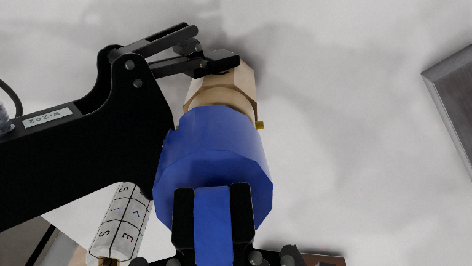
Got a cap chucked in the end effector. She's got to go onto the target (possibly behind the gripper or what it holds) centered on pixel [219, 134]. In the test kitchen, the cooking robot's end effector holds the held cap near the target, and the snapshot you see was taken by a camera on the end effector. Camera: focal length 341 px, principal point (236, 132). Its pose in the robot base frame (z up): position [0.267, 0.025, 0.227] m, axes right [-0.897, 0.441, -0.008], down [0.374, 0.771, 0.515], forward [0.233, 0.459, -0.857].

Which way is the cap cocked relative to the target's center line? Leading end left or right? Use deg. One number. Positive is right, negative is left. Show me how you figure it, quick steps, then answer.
Leading end at (212, 148)
50 mm back along its center line: (214, 216)
If it were straight, that would be at (204, 220)
The difference has a component of 9.6 px right
At about 2.61 px/mm, that's 9.6 / 2.61 = 3.7 mm
Its rear end leans asin(3.7 / 50) = 4° that way, so its leading end points left
So: -4

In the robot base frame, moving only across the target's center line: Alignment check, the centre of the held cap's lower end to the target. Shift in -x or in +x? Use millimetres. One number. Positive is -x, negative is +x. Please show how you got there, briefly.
Move right ≈ 2.6 mm, along [-0.84, 0.55, 0.00]
Move away from the camera ≈ -2.3 mm, along [0.55, 0.84, 0.00]
x: 2.6 × -0.84 + -2.3 × 0.55 = -3.4 mm
So: 3.4

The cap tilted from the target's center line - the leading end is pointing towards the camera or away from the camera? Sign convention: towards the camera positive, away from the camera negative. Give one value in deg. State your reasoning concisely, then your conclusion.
If it were straight, the cap would be seen about 34° from end-on
It's seen about 31° from end-on
Its rear end leans 34 - 31 = 3° towards the camera, so its leading end points away from the camera
So: -3

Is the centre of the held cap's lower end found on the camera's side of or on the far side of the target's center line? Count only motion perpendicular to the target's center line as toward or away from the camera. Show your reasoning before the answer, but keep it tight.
Leading end at (212, 148), target at (219, 134)
Gap along the axis ≈ 10.1 mm
Pushed straight on, it lands at (214, 137)
Its miss has a component of 3.6 px away from the camera
Scale that way ≈ 1.6 px/mm
Offset = 3.6 / 1.6 = 2.2 mm
So: far side

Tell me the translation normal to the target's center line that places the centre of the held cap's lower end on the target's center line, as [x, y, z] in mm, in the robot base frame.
[-3.4, -0.5, 0.0]

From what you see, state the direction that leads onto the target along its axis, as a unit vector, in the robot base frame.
[0.00, 0.00, -1.00]

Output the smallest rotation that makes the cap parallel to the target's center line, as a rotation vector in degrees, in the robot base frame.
[0, 5, 0]
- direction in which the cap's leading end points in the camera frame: [-0.07, -0.48, 0.87]
